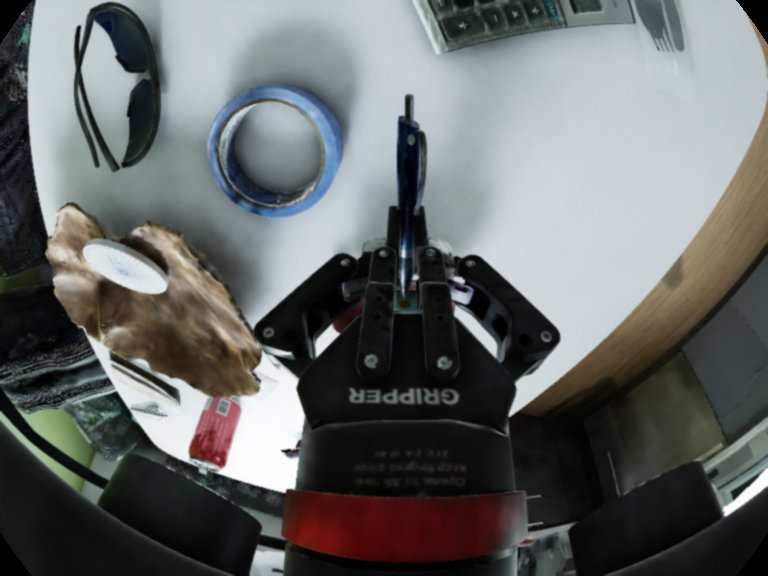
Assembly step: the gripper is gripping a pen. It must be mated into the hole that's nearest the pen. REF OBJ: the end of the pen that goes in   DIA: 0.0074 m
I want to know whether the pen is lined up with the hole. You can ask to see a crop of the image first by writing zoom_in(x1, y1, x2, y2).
zoom_in(360, 230, 460, 330)
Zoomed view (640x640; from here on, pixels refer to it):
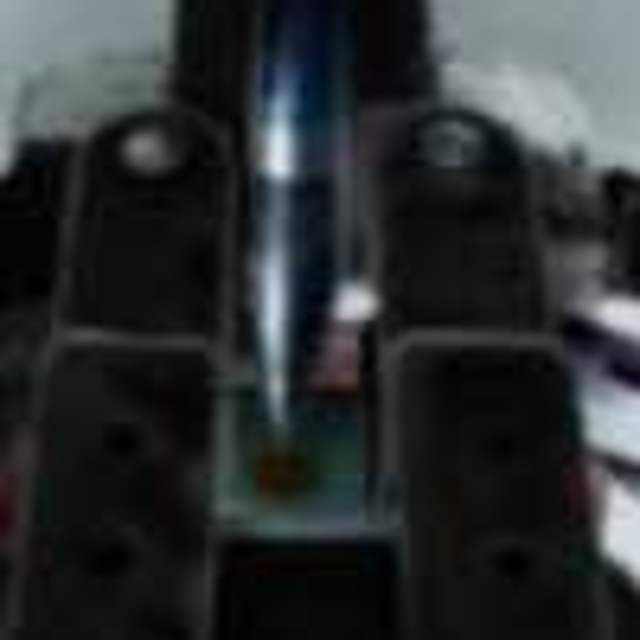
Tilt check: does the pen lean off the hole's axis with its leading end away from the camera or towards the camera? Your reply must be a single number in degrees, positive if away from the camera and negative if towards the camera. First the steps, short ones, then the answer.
Leading end at (283, 444)
50 mm back along its center line: (295, 102)
If it were straight, that would be at (301, 62)
The difference has a component of 36.3 px towards the camera
At about 5.45 px/mm, that's 36.3 / 5.45 = 6.7 mm
Its rear end leans asin(6.7 / 50) = 8° that way, so its leading end points away from the camera
So: +8
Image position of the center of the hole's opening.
(285, 474)
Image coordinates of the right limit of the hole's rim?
(327, 476)
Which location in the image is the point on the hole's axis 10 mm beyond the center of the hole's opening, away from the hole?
(289, 408)
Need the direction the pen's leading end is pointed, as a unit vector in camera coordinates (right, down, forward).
[0.02, 0.67, 0.74]
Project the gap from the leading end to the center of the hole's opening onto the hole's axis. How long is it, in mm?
4.7 mm
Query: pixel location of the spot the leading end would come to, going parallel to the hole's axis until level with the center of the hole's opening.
(281, 474)
